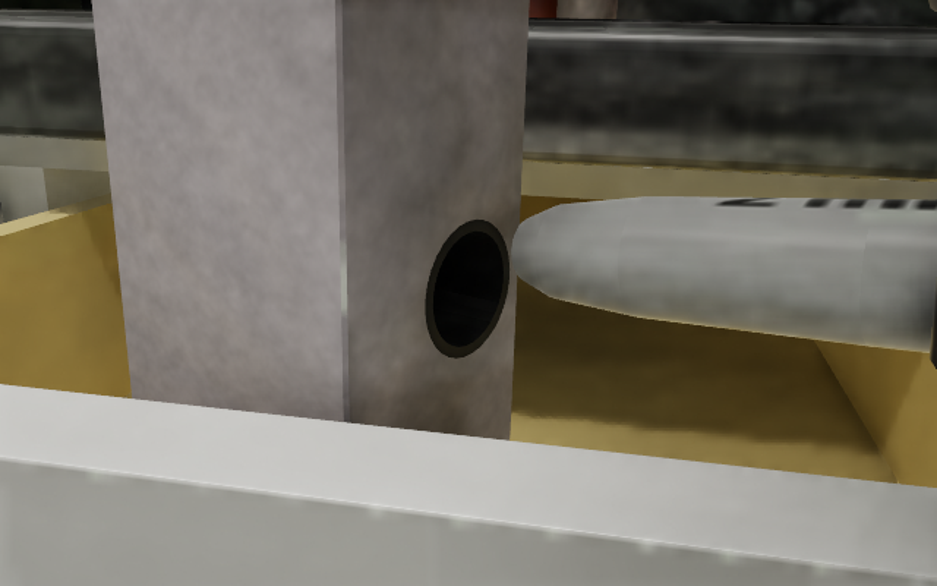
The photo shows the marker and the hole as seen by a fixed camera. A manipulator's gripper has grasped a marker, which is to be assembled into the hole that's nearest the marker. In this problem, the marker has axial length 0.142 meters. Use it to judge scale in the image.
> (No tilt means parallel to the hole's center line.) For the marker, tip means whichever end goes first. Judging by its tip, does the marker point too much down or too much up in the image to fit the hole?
down
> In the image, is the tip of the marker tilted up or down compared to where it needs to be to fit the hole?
down
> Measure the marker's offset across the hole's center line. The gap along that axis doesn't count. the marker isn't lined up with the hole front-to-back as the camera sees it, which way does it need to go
back, away from the camera
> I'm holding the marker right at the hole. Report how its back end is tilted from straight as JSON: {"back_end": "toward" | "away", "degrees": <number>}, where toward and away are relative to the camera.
{"back_end": "toward", "degrees": 1.7}
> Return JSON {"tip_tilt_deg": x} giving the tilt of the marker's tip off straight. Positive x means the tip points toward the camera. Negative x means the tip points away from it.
{"tip_tilt_deg": -1.7}
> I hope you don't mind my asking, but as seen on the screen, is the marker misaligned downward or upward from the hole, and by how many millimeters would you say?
Upward, 8.5 mm
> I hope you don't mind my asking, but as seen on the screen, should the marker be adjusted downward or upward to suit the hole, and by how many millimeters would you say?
Downward, 8.5 mm
